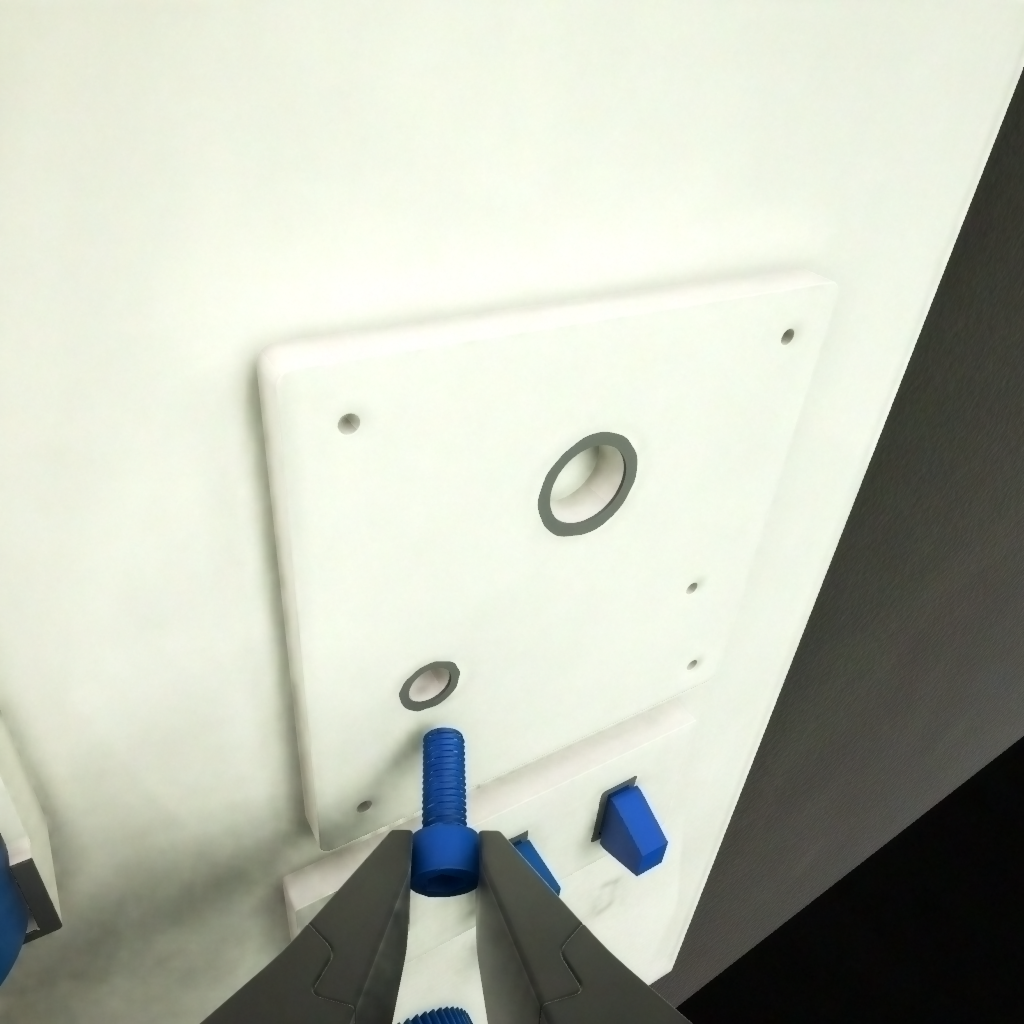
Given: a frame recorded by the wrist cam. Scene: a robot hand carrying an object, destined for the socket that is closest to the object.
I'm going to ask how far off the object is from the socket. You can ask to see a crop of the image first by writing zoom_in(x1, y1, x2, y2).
zoom_in(350, 620, 650, 920)
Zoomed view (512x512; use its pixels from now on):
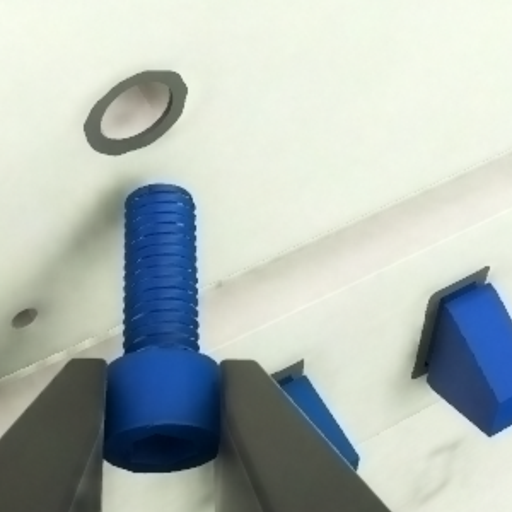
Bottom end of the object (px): (160,202)
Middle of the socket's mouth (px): (137,112)
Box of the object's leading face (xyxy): [124, 183, 195, 220]
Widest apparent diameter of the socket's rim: 82 px
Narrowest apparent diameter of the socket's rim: 48 px
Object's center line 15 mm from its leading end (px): (161,326)
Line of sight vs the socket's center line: 53°
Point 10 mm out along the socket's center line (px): (177,174)
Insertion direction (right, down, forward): [-0.51, -0.53, 0.68]
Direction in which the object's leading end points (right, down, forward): [-0.07, -0.70, 0.71]
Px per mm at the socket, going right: 9.0
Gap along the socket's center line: 0.0054 m
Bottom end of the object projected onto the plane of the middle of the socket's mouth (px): (139,169)
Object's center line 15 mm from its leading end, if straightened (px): (223,301)

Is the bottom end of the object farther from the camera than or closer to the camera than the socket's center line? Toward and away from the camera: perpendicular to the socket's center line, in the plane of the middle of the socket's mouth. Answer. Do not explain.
Farther
